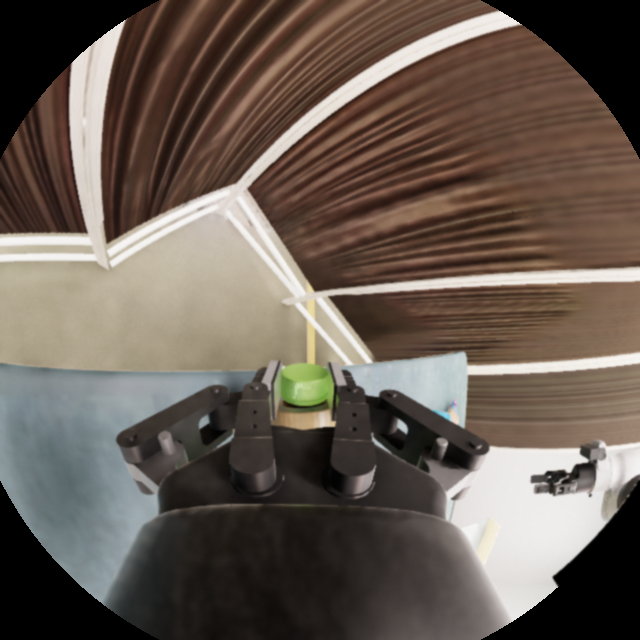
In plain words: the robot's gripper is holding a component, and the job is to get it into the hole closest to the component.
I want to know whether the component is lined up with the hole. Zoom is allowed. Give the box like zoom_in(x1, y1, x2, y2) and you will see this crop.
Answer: zoom_in(250, 330, 360, 440)
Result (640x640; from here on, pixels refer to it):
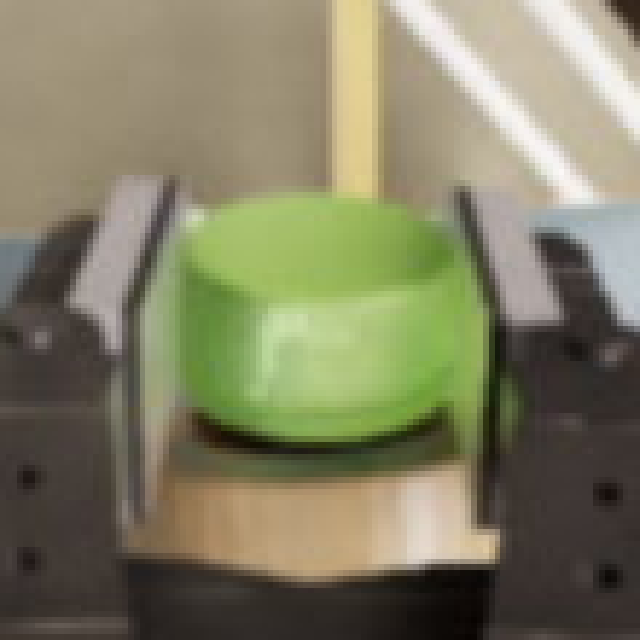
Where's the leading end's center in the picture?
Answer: (316, 371)
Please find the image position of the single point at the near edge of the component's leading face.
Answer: (318, 442)
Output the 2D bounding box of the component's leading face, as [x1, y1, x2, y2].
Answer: [178, 311, 454, 442]
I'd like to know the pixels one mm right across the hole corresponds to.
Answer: 8.9
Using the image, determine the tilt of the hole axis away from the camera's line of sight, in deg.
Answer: 75
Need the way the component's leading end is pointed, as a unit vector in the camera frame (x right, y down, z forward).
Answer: [-0.04, 0.98, 0.19]
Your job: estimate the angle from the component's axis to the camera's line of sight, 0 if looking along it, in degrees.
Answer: 61
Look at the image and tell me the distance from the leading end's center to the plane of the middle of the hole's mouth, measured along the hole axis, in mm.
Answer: 6.3
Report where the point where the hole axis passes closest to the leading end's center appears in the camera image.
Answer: (314, 362)
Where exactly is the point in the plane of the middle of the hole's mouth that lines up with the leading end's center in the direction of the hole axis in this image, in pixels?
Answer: (320, 426)
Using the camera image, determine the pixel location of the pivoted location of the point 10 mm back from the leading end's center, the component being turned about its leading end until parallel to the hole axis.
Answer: (310, 282)
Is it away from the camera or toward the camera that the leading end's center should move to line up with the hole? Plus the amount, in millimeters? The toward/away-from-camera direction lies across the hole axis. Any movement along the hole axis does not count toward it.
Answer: Can't tell exactly from this view: somewhere between 3.0 mm away and 15.0 mm away. A closer look or another angle would help.
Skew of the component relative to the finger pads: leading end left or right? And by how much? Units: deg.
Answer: 0°
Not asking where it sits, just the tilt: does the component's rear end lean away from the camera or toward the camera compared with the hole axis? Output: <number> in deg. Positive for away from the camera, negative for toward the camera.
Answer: -16
